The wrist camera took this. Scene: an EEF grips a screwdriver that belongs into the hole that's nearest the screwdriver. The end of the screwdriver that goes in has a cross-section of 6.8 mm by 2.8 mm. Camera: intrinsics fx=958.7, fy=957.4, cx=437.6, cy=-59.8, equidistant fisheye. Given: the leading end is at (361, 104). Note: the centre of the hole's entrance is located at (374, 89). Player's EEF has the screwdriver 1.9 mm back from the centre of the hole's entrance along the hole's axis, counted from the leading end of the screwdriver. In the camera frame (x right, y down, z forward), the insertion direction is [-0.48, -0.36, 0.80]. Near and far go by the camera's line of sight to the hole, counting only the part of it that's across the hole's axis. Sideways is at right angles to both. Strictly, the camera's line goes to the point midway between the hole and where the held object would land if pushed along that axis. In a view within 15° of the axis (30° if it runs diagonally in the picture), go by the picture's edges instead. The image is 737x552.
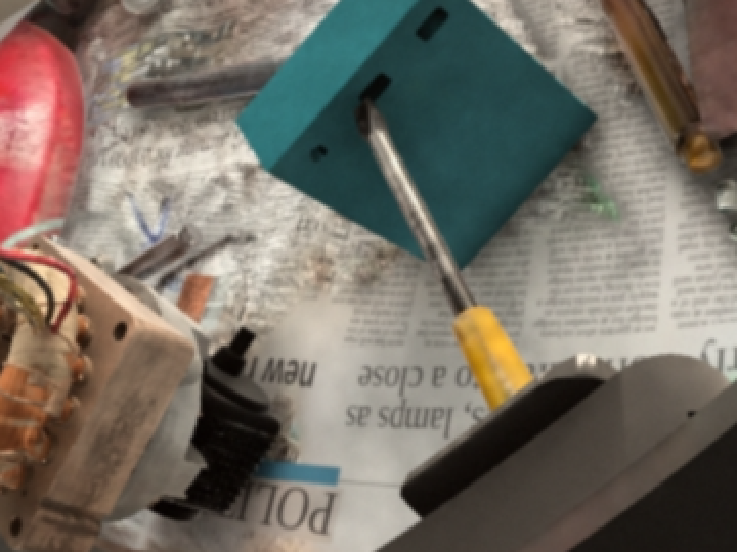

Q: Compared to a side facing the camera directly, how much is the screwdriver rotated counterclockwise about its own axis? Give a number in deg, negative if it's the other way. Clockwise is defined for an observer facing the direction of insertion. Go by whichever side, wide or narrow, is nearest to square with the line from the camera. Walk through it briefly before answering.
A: Across its leading end, its midline runs from (353, 112) to (368, 96)
Square to the camera, that would run from (351, 109) to (370, 99)
So it's rolled about 23° counterclockwise
Answer: 23

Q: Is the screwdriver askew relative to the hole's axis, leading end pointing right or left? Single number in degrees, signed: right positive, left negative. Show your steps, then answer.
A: Leading end at (361, 104)
50 mm back along its center line: (437, 239)
If it were straight, that would be at (463, 222)
The difference has a component of 30.4 px left
At about 4.84 px/mm, that's 30.4 / 4.84 = 6.3 mm
Its rear end leans asin(6.3 / 50) = 7° that way, so its leading end points right
Answer: 7

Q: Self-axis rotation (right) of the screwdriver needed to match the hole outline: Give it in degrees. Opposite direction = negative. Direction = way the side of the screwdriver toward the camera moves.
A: 4
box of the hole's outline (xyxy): [356, 71, 393, 108]
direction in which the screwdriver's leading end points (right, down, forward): [-0.37, -0.43, 0.82]
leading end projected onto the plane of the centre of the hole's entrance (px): (358, 100)
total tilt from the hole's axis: 7 degrees
